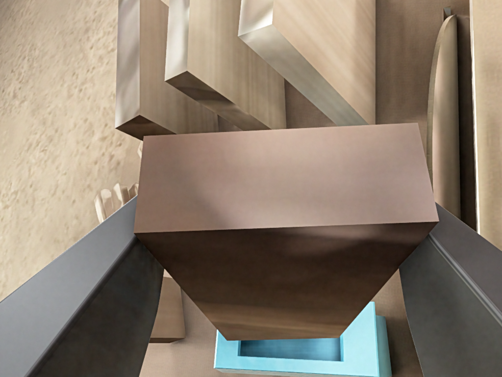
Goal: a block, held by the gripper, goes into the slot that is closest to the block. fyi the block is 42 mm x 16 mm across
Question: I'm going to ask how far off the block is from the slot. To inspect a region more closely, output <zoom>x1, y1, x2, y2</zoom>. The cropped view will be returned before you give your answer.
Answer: <zoom>160, 107, 430, 377</zoom>
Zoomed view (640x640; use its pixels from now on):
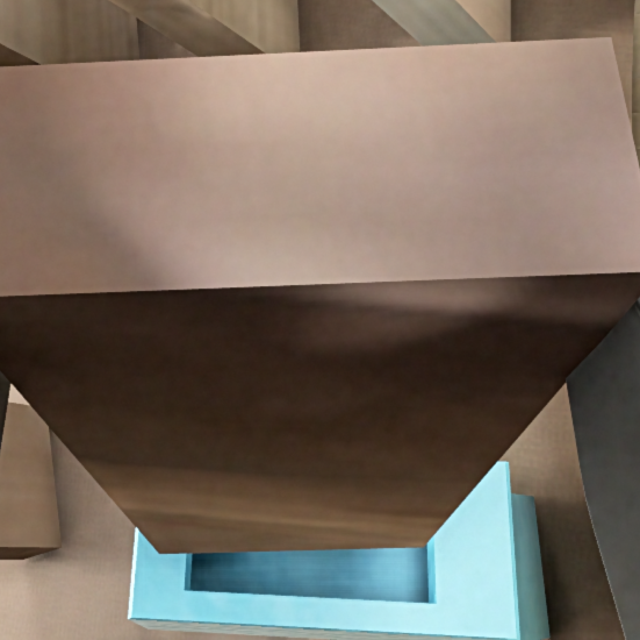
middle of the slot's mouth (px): [309, 545]
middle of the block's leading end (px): [288, 499]
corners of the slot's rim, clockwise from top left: [190, 490], [432, 500], [436, 603], [183, 590]
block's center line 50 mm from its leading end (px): [288, 426]
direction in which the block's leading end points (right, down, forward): [0.06, 0.44, 0.90]
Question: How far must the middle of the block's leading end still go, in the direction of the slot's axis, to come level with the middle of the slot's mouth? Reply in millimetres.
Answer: Unclear when looking along the axis: probably 2 to 22 mm. A side view would help.
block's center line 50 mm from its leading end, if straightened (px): [286, 426]
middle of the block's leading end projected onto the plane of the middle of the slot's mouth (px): [288, 515]
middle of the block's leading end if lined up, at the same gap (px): [311, 531]
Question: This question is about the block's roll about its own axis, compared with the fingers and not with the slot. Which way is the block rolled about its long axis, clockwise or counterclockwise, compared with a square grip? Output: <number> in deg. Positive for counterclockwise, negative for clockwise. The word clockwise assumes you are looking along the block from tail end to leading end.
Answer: +3
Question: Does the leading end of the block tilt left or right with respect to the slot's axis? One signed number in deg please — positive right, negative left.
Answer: 0
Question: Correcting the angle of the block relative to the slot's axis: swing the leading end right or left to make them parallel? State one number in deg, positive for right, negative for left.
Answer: 0
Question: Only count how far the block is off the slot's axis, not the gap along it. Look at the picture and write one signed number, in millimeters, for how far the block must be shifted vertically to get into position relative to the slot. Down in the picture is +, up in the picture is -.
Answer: +5.1 mm
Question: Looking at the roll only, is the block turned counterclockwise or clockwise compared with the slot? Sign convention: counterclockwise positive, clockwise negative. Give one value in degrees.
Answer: +4
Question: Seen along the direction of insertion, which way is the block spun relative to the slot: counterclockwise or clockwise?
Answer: It's spun counterclockwise.
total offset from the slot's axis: 6.1 mm
